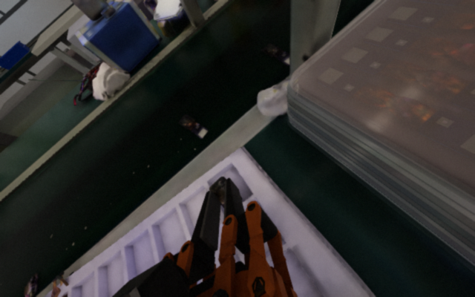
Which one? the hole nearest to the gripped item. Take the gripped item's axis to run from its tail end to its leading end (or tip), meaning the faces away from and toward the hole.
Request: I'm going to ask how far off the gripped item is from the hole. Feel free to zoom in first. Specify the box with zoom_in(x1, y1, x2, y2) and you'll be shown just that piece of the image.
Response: zoom_in(170, 120, 310, 260)
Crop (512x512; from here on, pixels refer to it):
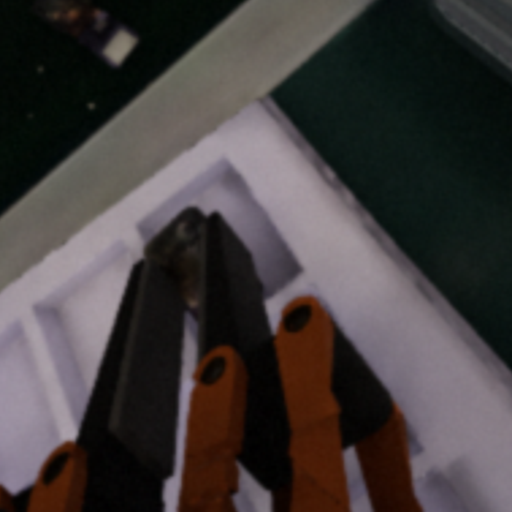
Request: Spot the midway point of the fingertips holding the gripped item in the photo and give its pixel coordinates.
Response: [192, 264]
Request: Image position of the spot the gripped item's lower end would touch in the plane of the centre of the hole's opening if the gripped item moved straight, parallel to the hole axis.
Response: [217, 272]
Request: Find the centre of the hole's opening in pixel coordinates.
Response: [213, 246]
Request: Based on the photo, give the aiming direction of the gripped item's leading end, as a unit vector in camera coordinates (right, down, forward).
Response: [0.16, 0.06, 0.99]
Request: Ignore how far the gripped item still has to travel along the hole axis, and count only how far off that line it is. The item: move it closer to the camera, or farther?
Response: Farther
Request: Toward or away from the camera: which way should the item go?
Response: Away from the camera
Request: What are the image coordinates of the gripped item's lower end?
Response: [202, 269]
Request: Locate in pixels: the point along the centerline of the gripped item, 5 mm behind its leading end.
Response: [199, 273]
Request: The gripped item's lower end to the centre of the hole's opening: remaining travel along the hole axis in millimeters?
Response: Can't tell exactly at this size: about 9 to 30 mm. A closer look would settle it.
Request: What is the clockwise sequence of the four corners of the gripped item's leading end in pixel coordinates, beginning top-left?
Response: [139, 250], [192, 200], [268, 289], [213, 339]
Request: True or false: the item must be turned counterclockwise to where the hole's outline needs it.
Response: False
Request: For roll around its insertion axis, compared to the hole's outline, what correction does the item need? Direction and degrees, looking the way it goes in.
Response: Clockwise 4°
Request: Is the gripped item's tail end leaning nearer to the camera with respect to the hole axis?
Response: Yes
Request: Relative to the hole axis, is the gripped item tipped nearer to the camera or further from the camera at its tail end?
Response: Nearer
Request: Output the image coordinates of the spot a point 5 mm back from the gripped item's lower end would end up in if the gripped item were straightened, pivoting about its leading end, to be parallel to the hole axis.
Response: [197, 268]
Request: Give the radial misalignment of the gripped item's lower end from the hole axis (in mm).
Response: 9.7 mm
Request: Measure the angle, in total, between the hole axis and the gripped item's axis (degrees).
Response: 21°
